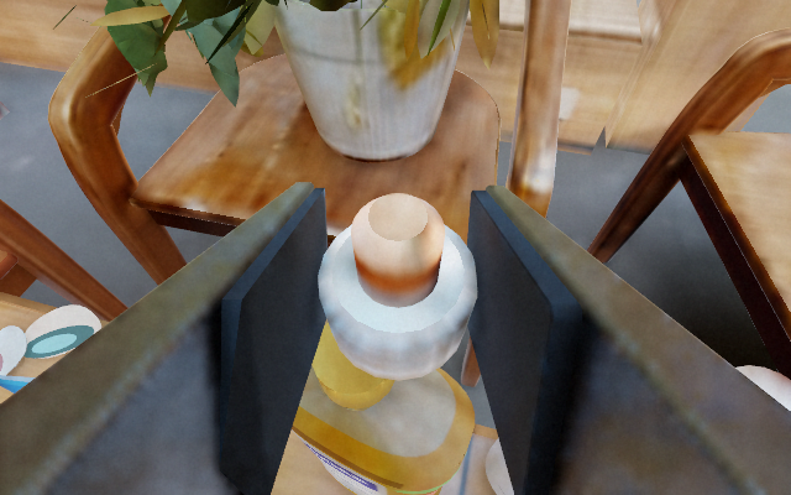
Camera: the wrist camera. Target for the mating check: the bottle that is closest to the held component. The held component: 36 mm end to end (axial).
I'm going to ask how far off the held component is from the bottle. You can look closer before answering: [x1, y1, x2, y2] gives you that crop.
[230, 95, 630, 495]
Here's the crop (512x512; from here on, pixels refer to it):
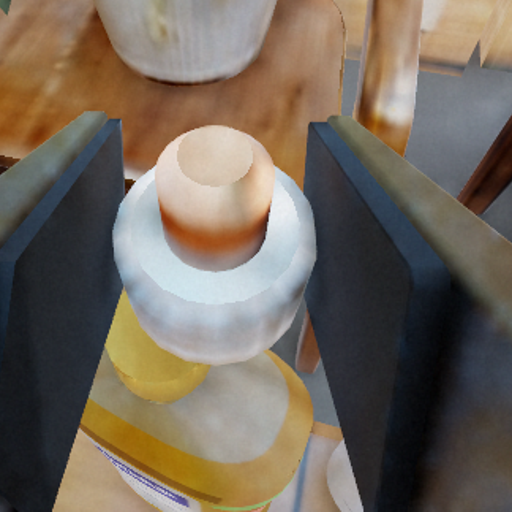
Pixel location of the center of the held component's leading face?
(215, 276)
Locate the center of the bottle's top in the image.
(158, 327)
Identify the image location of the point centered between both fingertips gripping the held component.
(215, 198)
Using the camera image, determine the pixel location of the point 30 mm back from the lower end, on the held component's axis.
(214, 182)
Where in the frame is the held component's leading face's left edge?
(127, 290)
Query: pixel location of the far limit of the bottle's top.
(153, 278)
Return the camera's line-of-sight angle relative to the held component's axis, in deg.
23.9°
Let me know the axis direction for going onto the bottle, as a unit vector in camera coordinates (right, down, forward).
[0.01, 0.58, 0.82]
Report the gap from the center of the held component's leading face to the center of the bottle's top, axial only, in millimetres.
31.7 mm
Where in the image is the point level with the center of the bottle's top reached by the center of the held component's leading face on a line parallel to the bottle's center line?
(216, 341)
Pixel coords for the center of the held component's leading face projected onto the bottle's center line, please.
(142, 260)
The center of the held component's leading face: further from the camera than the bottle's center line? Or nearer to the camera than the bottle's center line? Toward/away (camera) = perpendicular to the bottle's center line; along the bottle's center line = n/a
nearer
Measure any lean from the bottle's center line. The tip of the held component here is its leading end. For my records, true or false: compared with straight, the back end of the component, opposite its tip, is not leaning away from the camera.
True
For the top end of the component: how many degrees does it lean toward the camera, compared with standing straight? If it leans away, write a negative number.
+2.9°
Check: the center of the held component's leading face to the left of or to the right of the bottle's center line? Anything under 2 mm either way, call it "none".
right
